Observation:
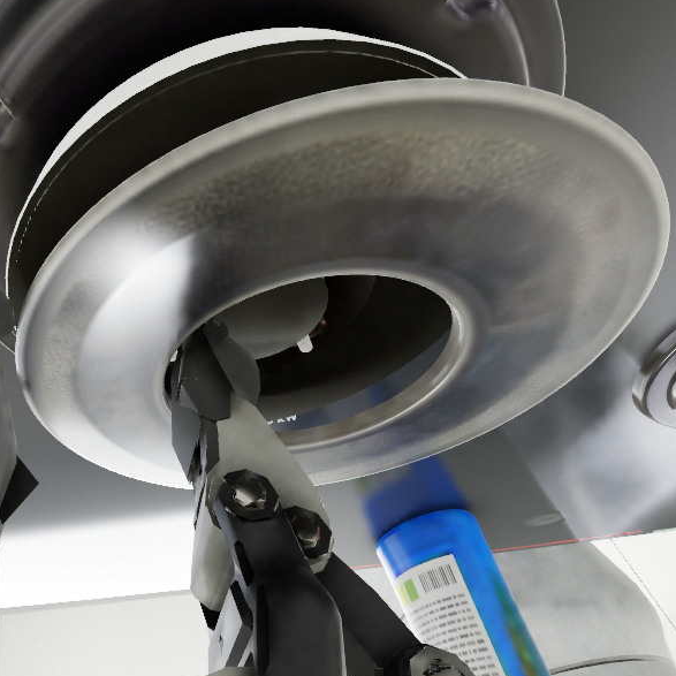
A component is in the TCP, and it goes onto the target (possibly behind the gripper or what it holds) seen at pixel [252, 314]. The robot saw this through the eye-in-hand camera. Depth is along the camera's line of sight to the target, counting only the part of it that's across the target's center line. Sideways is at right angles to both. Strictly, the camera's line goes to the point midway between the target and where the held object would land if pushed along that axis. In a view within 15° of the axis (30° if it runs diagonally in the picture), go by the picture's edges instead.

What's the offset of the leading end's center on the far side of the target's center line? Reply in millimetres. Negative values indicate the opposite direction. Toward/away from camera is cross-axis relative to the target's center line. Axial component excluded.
-1

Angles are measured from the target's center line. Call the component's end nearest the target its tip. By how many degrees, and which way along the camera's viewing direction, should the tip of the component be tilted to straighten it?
2° away from the camera

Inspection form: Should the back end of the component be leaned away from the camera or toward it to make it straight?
The back end should be leaned 2° toward the camera.

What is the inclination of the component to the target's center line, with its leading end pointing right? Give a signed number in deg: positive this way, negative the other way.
+2

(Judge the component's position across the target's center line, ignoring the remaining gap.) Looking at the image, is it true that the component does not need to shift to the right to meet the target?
Yes
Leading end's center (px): [298, 363]
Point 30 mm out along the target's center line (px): [283, 404]

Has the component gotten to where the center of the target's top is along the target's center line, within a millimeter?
No
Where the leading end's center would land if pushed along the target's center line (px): [275, 305]
